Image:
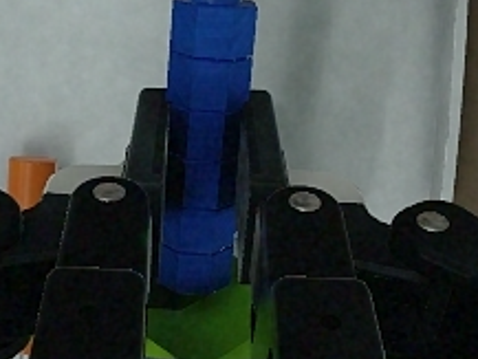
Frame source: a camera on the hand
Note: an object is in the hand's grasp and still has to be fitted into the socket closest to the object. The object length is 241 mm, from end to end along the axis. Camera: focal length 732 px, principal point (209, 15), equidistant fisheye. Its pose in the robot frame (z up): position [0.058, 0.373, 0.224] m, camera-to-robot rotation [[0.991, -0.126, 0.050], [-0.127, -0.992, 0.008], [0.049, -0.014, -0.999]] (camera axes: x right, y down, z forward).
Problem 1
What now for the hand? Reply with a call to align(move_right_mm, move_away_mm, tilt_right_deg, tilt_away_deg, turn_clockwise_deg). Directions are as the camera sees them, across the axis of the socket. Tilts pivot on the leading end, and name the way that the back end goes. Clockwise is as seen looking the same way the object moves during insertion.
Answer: align(-6.0, -1.4, -1, -4, 0)

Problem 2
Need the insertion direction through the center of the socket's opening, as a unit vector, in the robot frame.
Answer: [-0.17, -0.95, -0.26]

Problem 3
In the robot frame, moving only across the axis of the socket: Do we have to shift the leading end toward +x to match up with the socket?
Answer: no

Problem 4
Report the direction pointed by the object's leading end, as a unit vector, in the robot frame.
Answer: [-0.20, -0.96, -0.19]

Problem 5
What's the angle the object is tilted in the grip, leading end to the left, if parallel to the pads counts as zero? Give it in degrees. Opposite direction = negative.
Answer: +1

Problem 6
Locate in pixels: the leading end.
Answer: (191, 276)

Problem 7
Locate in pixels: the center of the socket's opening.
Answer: (163, 283)

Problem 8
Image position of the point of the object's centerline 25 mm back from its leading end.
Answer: (200, 170)

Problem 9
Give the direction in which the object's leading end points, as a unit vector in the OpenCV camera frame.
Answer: [-0.08, 0.98, 0.17]

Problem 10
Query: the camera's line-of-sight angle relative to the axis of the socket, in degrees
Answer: 55

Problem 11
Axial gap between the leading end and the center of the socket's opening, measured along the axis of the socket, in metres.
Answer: 0.001 m

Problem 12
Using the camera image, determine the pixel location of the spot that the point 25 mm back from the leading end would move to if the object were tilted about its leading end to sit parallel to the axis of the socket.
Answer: (198, 173)

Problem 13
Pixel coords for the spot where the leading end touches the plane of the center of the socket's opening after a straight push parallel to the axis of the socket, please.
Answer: (191, 281)
